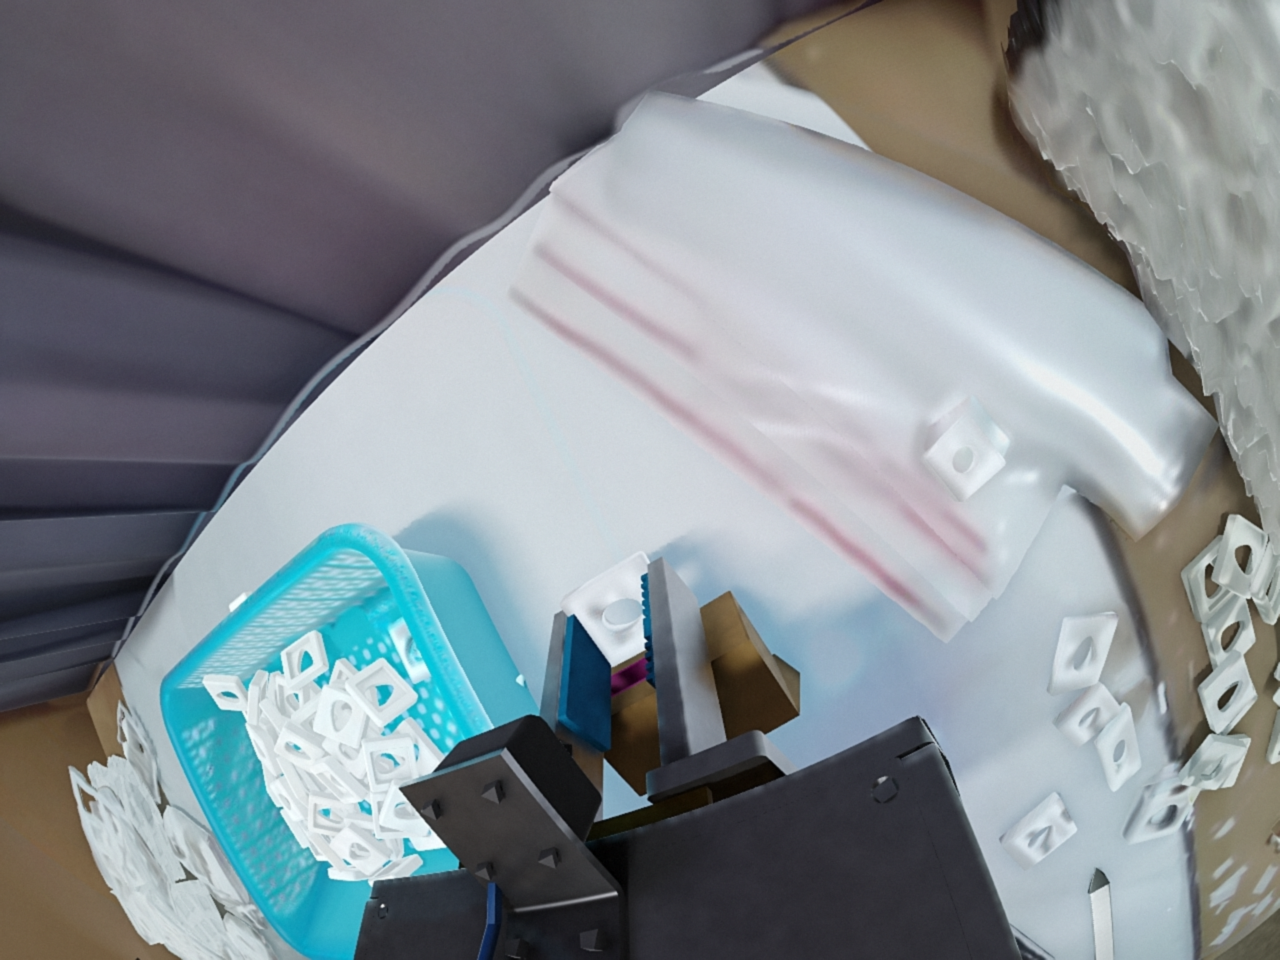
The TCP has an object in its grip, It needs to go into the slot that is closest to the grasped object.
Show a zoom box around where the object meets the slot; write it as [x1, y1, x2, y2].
[560, 550, 790, 780]
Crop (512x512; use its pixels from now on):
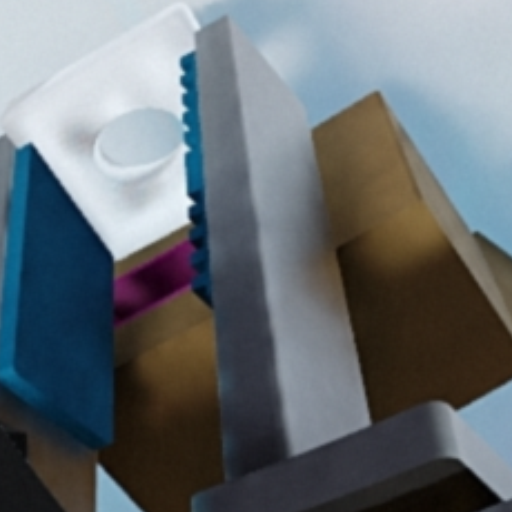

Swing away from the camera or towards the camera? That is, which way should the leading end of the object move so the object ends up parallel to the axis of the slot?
away

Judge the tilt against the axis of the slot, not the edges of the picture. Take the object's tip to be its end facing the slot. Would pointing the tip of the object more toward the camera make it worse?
Yes

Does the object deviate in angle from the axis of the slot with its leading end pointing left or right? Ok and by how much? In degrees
left, 1°

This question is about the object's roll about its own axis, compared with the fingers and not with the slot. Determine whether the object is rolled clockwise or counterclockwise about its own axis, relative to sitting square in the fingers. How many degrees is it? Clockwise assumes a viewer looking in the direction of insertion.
counterclockwise, 5°

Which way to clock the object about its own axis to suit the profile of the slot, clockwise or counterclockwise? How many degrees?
counterclockwise, 3°

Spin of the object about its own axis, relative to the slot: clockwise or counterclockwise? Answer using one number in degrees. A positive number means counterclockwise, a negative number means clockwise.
-3
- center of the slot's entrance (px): [194, 259]
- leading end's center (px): [194, 213]
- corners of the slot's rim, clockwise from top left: [96, 293], [294, 182], [302, 221], [92, 336]
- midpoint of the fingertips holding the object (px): [144, 131]
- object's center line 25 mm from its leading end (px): [104, 84]
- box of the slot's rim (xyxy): [92, 182, 302, 336]
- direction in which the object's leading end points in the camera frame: [0.54, 0.84, 0.10]
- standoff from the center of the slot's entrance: 6.3 mm
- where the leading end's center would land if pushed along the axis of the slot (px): [216, 242]
